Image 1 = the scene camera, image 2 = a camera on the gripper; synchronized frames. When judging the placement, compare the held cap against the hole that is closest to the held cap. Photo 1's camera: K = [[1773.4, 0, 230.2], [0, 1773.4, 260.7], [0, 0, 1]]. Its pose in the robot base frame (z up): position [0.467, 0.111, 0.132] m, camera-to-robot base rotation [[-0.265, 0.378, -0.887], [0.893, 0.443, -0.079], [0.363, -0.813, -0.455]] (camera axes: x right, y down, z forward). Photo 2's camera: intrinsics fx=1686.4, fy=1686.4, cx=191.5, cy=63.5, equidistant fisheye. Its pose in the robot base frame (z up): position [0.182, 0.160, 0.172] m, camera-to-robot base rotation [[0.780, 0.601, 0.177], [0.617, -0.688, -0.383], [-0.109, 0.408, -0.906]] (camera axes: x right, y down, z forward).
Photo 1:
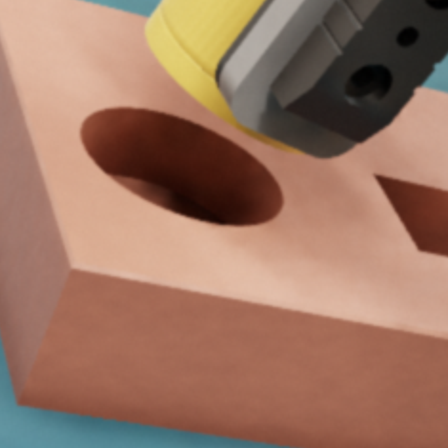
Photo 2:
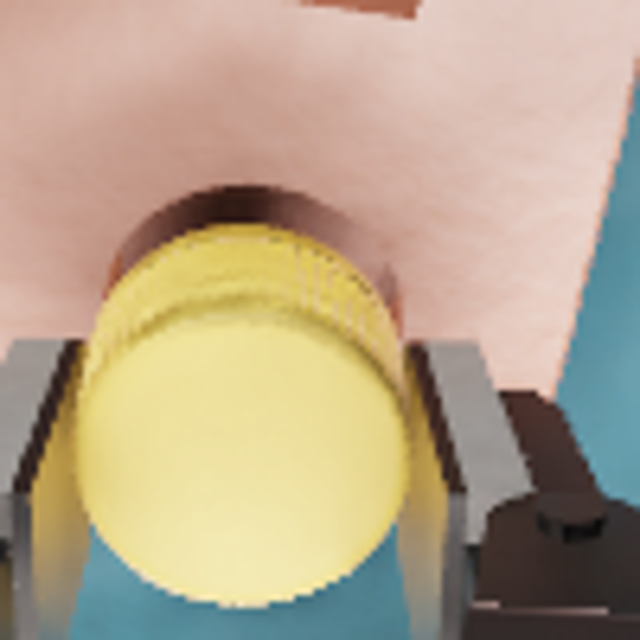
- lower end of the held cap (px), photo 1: (234, 84)
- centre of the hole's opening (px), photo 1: (183, 164)
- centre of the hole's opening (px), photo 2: (252, 316)
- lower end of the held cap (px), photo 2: (244, 374)
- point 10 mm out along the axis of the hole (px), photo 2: (244, 370)
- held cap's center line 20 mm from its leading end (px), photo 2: (242, 463)
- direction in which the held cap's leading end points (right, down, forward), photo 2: [0.04, -0.21, 0.98]
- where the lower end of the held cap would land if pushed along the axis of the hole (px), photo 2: (255, 296)
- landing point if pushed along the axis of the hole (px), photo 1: (199, 168)
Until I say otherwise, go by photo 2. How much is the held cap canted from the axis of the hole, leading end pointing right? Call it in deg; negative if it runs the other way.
-3
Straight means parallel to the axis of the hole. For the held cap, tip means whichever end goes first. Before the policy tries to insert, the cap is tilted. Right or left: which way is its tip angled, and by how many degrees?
Left, 3 degrees
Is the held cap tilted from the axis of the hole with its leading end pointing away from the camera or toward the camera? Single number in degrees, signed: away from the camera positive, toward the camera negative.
12
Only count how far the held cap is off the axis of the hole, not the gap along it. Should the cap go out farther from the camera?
Yes
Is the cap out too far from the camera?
No
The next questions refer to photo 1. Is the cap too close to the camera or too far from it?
Too far
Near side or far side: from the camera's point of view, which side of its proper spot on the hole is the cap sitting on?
Far side
